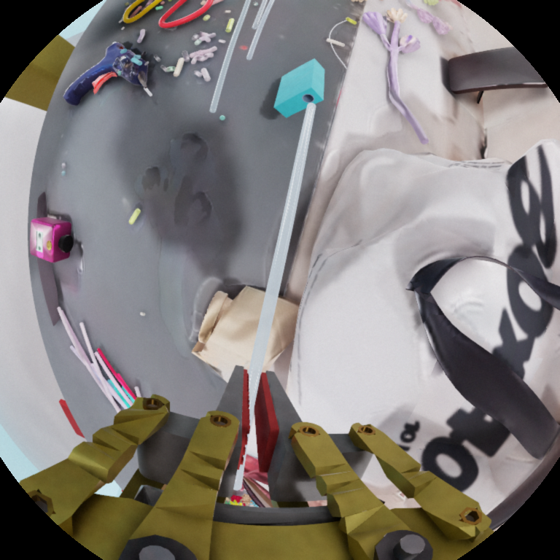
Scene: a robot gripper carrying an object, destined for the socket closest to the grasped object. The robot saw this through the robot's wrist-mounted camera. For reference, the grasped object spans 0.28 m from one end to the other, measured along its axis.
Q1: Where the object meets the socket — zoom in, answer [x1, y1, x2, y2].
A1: [270, 50, 370, 150]
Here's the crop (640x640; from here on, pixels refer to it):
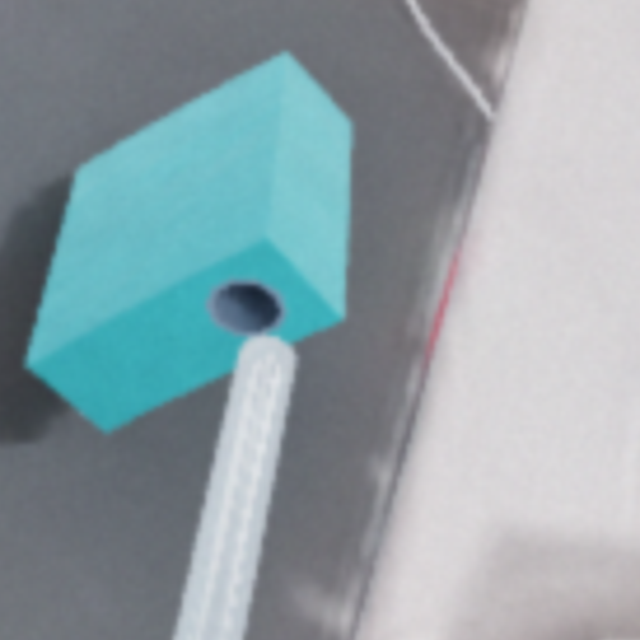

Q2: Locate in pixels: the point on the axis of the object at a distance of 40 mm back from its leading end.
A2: (226, 557)

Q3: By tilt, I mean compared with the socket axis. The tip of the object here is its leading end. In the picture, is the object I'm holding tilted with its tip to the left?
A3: No

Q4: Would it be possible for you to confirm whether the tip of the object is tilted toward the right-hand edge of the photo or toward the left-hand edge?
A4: It is tilted toward the right-hand edge.

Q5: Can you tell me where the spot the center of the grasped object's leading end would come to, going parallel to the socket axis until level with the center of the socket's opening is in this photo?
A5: (270, 341)

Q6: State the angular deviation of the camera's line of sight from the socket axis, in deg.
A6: 37°

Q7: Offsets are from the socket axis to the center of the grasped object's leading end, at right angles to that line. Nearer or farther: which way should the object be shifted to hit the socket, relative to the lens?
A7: Nearer

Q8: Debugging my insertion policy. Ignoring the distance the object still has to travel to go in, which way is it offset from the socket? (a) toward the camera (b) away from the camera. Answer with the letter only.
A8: b

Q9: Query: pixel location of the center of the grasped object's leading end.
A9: (269, 346)

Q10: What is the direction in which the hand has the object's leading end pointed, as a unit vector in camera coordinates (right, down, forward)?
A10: [0.19, -0.97, 0.13]
